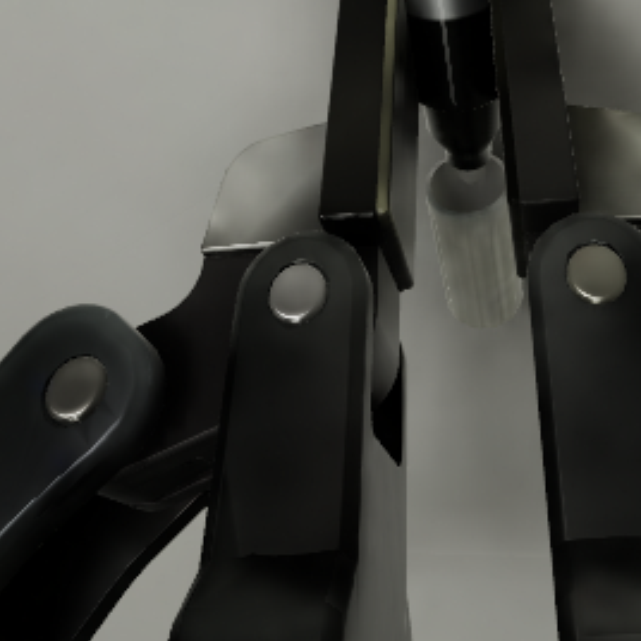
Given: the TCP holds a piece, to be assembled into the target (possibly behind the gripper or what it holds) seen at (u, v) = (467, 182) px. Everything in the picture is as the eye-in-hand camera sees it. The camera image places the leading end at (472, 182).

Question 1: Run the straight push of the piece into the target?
Yes. It's lined up and straight, so slide it straight in.
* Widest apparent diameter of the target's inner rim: 76 px
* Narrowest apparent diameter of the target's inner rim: 57 px
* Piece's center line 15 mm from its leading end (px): (463, 108)
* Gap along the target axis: 0.1 mm
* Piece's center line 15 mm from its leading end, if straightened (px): (461, 109)
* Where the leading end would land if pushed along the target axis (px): (472, 182)
